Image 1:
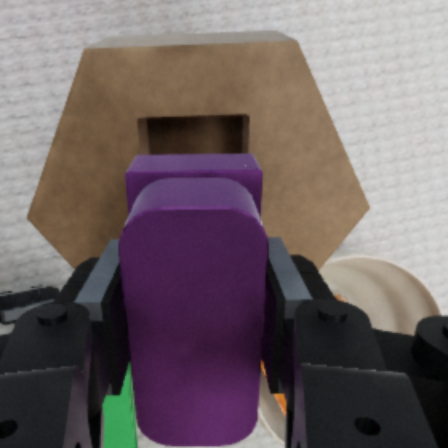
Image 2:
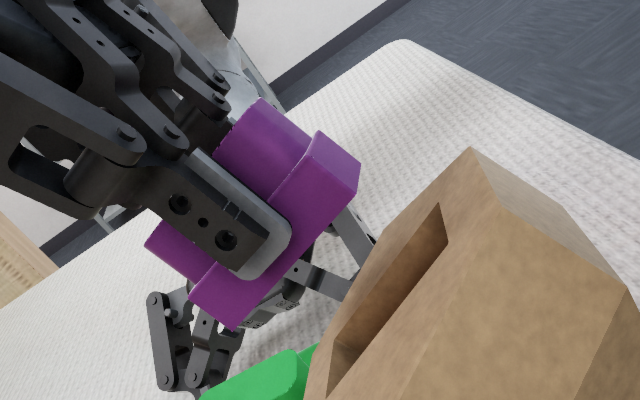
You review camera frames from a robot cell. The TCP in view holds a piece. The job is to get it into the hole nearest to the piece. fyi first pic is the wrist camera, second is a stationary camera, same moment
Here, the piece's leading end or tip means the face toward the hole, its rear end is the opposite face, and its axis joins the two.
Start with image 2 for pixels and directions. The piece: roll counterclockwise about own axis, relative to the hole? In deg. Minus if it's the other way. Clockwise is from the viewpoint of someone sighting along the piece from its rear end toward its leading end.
-1
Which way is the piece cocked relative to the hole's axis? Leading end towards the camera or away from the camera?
Away
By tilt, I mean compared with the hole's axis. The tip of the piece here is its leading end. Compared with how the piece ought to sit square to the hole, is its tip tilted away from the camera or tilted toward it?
Away from the camera
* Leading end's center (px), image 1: (196, 264)
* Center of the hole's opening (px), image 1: (196, 213)
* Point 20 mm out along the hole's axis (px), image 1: (196, 241)
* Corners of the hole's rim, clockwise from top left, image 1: (136, 117), (249, 113), (244, 289), (155, 291)
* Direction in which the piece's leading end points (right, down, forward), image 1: [0.00, -0.45, 0.89]
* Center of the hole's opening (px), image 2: (383, 298)
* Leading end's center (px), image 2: (297, 246)
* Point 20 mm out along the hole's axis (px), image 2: (332, 267)
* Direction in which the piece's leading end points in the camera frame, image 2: [0.78, 0.61, 0.14]
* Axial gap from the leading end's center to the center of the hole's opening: 33.5 mm
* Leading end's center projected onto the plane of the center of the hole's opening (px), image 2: (383, 298)
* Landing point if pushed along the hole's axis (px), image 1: (197, 213)
